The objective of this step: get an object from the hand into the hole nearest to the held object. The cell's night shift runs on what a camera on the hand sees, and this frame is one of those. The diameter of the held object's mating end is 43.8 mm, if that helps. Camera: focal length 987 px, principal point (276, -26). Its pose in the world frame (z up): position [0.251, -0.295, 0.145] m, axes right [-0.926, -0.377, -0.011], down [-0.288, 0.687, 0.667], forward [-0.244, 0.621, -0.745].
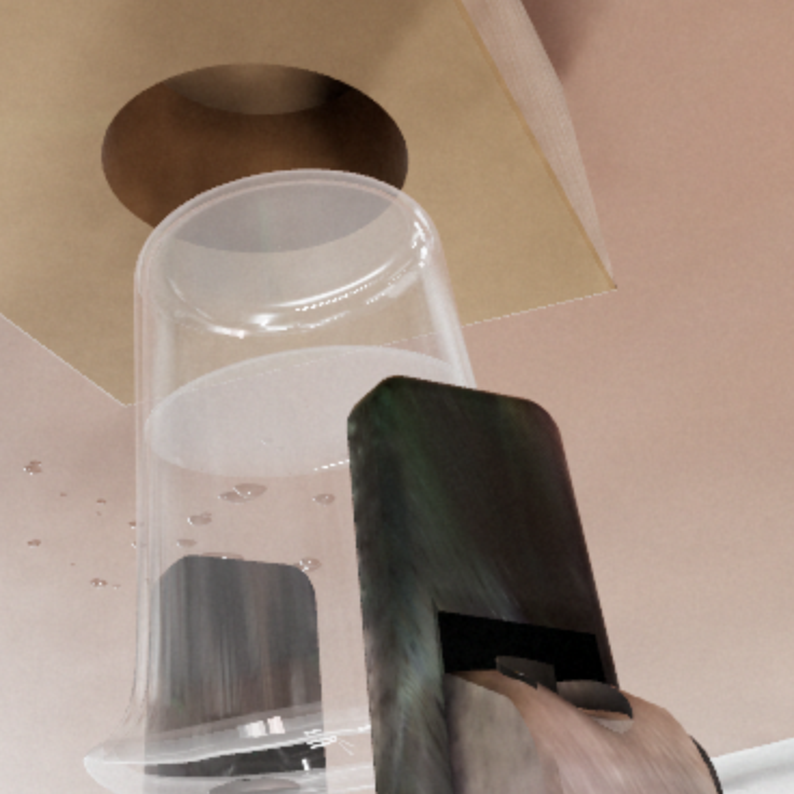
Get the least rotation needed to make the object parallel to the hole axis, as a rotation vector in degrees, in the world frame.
[1, 8, 0]
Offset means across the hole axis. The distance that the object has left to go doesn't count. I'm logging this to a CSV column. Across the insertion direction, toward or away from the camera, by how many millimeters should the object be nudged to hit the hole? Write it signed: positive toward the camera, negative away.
-0.9
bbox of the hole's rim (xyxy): [101, 63, 407, 252]
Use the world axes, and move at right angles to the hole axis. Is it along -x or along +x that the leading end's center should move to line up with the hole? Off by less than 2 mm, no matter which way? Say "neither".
+x
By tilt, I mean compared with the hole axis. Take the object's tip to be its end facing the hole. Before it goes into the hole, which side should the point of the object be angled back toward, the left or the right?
It should be angled back toward the right.
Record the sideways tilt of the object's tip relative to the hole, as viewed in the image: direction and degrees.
Left, 7°
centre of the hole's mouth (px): (254, 167)
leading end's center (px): (285, 240)
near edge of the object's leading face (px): (289, 161)
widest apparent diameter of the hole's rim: 306 px
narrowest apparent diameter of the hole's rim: 189 px
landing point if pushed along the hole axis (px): (285, 164)
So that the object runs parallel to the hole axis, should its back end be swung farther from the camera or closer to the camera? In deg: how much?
closer, 3°
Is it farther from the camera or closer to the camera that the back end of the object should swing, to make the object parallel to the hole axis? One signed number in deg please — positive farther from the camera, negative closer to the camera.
-3
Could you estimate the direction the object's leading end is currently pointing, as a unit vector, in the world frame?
[0.13, -0.01, -0.99]
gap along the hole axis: 13.6 mm
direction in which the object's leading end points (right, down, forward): [-0.11, -0.71, 0.70]
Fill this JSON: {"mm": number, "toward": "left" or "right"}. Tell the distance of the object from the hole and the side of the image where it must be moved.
{"mm": 4.8, "toward": "left"}
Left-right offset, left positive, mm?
-4.8 mm
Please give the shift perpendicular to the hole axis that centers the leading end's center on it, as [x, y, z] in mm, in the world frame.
[4.2, 2.6, 0.0]
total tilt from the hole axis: 8°
